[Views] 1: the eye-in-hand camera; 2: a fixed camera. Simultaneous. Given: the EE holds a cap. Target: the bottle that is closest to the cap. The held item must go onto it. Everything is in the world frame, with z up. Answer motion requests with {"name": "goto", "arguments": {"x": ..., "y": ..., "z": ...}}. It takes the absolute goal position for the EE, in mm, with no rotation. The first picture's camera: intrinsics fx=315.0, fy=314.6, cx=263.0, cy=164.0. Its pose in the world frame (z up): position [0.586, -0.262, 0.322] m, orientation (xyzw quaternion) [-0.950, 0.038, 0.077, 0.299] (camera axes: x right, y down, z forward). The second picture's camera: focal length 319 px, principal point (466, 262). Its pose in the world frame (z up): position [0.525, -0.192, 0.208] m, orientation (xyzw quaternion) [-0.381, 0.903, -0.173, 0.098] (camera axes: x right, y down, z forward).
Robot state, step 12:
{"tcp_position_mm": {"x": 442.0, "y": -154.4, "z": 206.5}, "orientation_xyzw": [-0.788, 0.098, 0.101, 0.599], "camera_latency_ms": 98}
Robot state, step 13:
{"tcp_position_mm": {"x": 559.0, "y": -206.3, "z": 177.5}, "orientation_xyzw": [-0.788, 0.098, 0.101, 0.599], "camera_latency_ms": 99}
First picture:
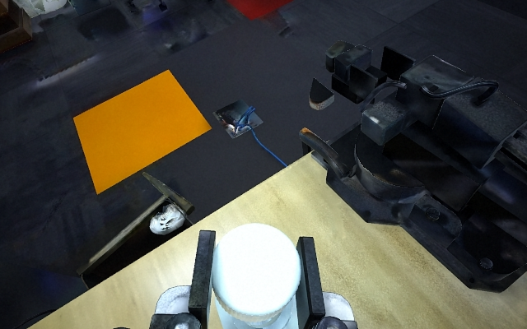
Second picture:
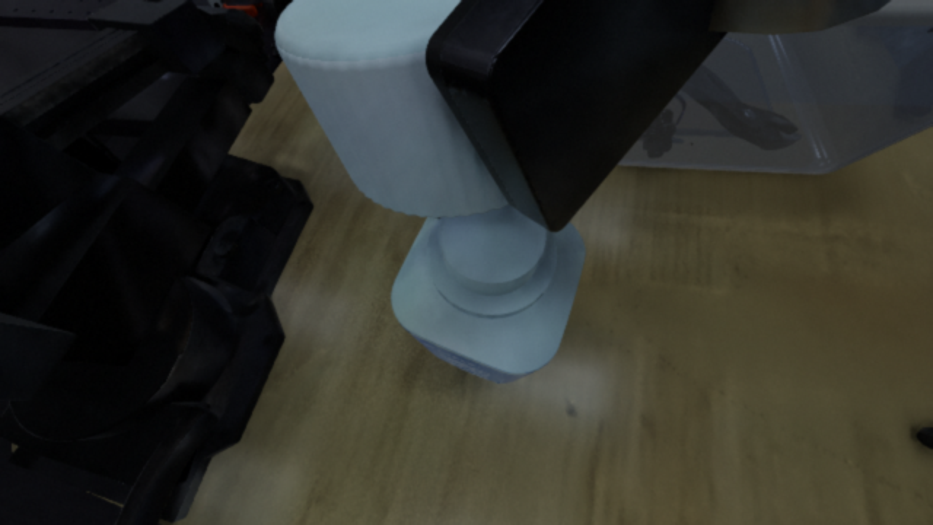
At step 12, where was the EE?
{"x": 442.0, "y": -154.4, "z": 206.5}
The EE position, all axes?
{"x": 559.0, "y": -206.3, "z": 177.5}
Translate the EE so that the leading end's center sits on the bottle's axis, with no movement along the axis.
{"name": "goto", "arguments": {"x": 554.0, "y": -209.0, "z": 177.5}}
